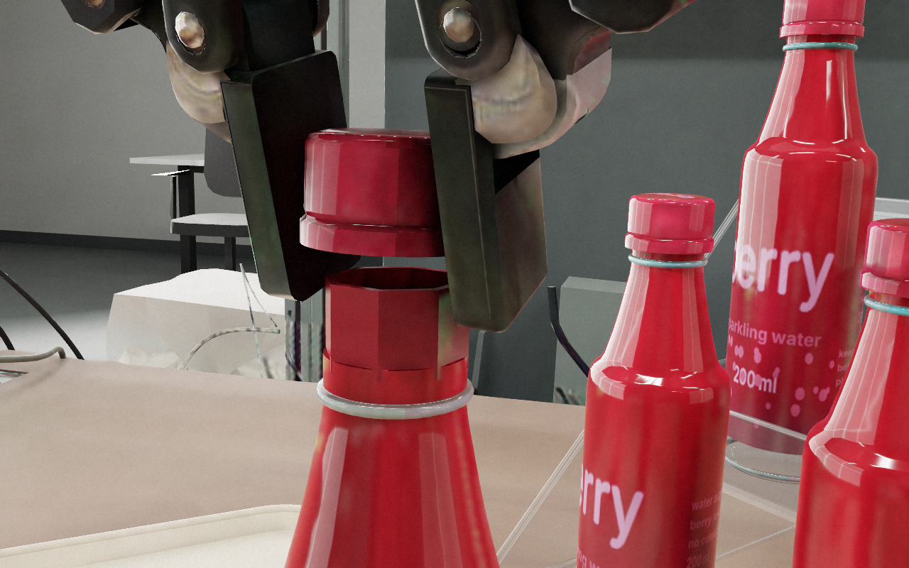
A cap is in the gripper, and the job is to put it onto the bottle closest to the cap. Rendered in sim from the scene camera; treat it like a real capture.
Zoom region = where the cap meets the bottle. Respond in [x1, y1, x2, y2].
[190, 70, 510, 390]
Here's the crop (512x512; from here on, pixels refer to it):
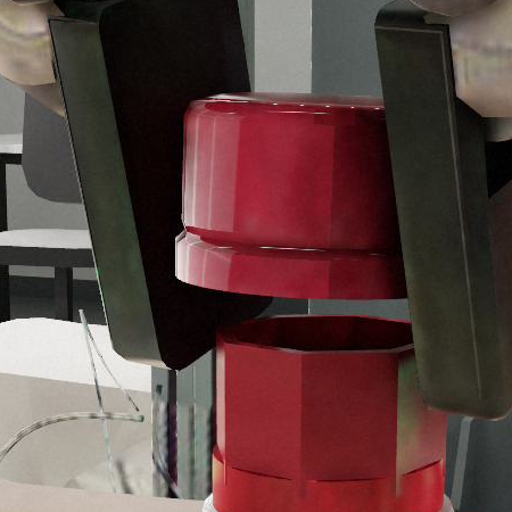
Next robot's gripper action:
Move the cap 0.9 mm to the right and 1.5 mm away from the viewer. Then slide it straight on.
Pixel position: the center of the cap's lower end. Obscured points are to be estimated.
[323, 278]
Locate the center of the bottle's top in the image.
[331, 332]
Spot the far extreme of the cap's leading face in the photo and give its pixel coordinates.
[323, 260]
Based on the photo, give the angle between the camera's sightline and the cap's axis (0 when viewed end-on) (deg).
82
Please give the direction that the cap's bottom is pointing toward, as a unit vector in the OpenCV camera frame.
[-0.04, 0.98, 0.17]
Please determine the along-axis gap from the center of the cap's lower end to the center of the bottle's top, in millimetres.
5.8
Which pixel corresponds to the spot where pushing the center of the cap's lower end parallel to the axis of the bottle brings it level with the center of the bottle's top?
[322, 334]
